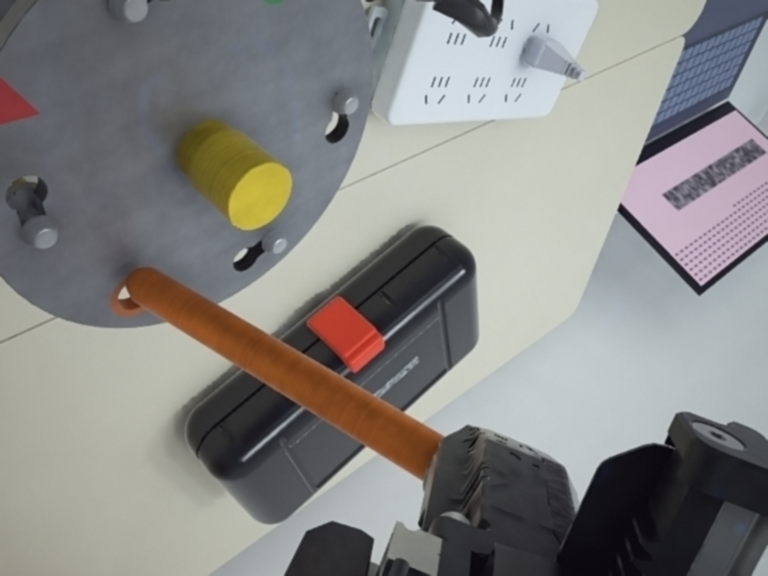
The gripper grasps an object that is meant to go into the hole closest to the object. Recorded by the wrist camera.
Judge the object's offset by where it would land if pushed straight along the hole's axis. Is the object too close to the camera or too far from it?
Too close
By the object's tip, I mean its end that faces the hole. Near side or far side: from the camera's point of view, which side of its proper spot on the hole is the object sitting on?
Near side
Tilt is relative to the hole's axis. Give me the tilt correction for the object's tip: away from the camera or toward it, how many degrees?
Toward the camera, 2°
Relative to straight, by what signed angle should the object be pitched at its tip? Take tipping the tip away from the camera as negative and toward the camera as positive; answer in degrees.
+2°
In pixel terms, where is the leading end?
(136, 280)
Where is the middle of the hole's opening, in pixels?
(136, 293)
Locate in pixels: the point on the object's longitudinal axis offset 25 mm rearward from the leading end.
(193, 313)
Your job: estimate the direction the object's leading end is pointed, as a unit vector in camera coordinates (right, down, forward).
[-0.80, -0.40, 0.44]
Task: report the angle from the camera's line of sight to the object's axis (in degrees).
48°
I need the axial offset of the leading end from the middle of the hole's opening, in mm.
4 mm
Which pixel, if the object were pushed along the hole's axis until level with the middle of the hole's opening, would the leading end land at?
(129, 272)
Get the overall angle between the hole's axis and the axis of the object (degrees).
13°
